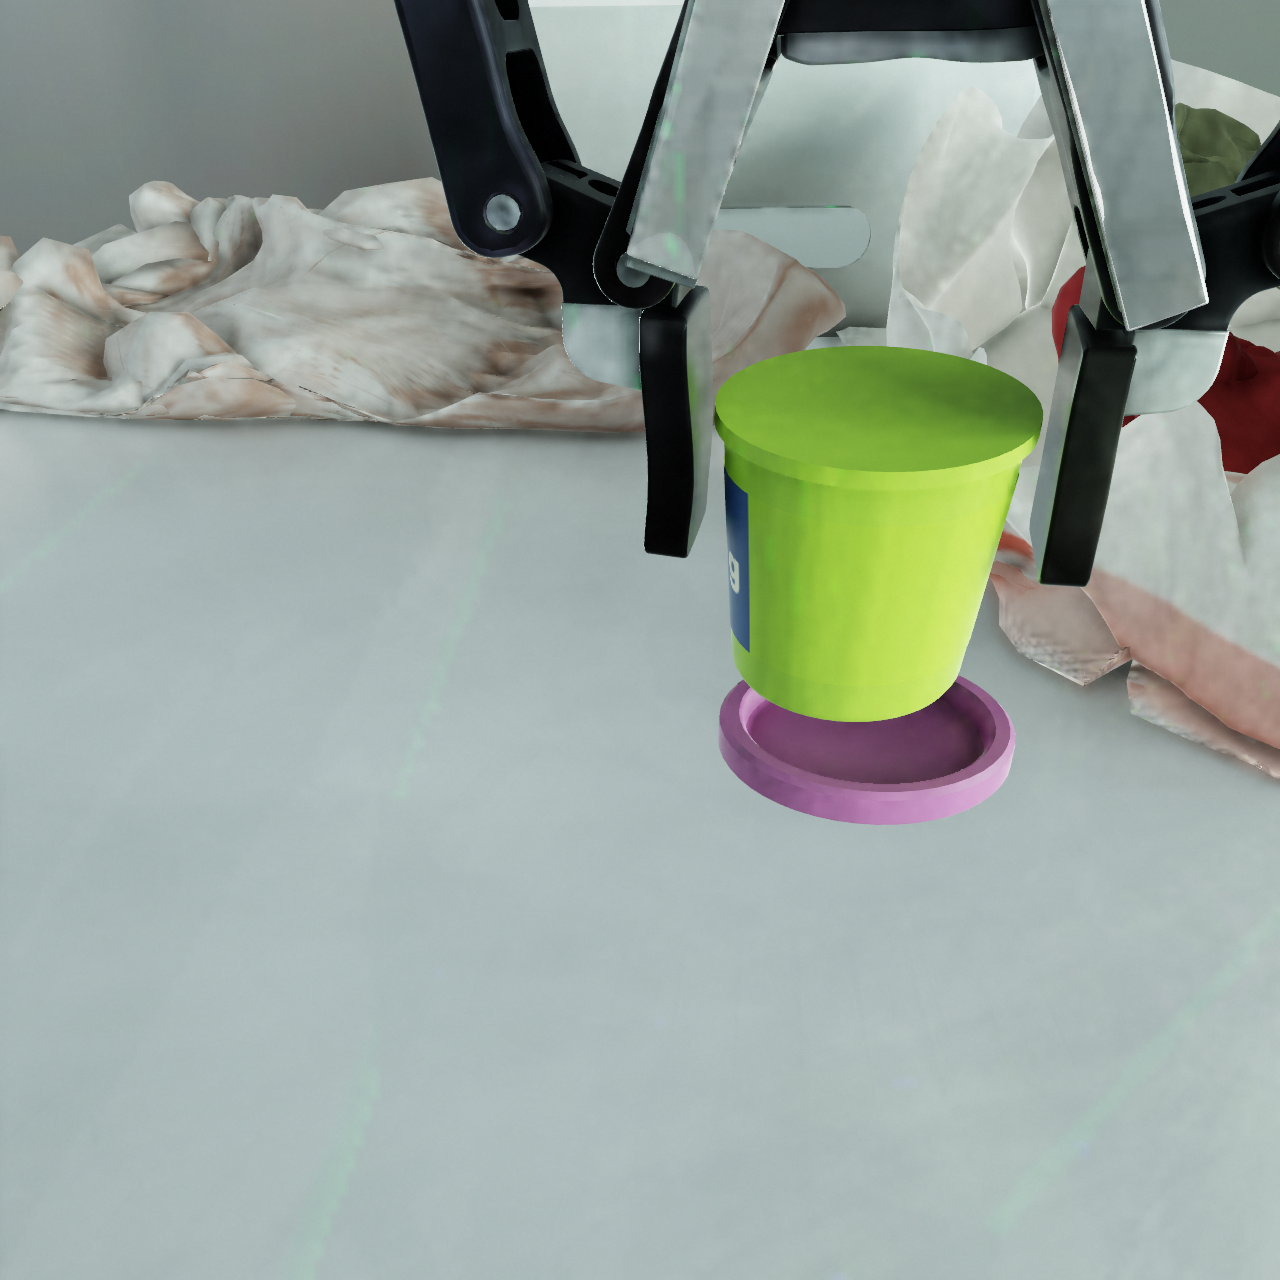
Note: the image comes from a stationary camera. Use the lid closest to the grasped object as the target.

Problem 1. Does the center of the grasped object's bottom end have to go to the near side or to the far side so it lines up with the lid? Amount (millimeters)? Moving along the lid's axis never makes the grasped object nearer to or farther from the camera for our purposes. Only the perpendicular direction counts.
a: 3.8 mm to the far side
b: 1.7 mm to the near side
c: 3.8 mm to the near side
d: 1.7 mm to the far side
a
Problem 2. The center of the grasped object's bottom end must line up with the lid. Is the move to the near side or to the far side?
Far side
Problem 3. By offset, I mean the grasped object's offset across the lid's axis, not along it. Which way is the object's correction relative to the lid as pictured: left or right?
Right
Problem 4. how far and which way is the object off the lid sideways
4.3 mm left
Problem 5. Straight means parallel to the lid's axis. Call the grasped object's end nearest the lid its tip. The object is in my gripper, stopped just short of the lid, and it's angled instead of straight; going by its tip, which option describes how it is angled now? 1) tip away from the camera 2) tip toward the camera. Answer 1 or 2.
1
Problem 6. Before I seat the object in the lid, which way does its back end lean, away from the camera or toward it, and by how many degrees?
Toward the camera, by 6 degrees.
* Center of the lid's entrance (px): (865, 716)
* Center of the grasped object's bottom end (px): (844, 659)
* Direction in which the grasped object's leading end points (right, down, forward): [0.03, 0.82, 0.57]
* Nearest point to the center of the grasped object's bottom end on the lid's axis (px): (871, 650)
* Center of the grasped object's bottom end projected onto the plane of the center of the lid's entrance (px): (839, 725)
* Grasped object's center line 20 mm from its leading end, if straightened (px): (852, 550)
